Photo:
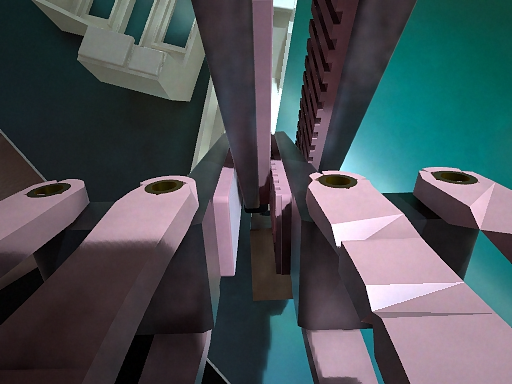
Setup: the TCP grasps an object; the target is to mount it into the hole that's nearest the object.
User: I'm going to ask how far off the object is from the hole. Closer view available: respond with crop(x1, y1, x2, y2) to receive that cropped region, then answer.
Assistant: crop(200, 140, 330, 270)
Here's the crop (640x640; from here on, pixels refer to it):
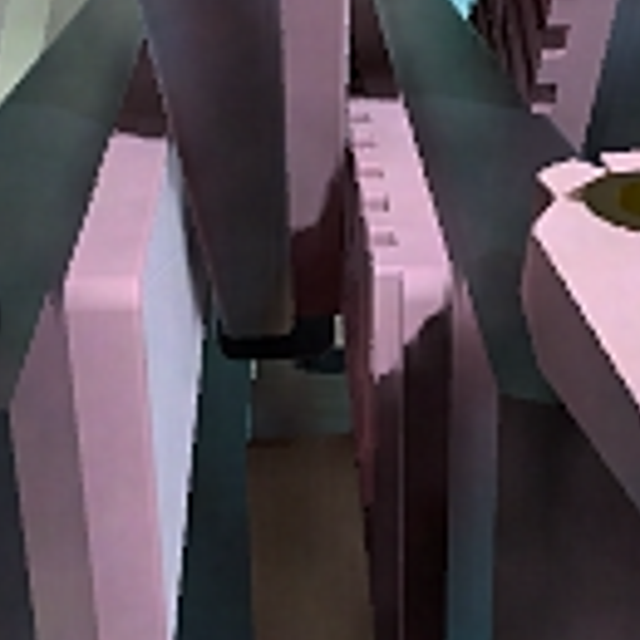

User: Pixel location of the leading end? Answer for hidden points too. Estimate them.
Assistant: [275, 354]

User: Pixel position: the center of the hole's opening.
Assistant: [387, 357]

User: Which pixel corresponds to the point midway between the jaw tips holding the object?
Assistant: [268, 103]

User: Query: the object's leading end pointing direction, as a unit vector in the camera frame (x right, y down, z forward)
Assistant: [0.03, 0.97, 0.25]

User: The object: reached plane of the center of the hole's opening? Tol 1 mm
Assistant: yes

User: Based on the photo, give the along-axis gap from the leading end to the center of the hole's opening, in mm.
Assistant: 0.6 mm

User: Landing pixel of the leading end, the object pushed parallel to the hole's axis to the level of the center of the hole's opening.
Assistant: [276, 362]

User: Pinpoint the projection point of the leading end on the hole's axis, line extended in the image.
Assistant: [387, 349]

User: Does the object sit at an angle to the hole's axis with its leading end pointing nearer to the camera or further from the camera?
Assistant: further

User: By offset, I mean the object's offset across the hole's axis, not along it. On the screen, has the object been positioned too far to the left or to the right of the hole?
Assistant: It has been positioned too far to the left.

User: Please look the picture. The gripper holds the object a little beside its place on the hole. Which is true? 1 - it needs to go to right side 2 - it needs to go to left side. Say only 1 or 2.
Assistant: 1
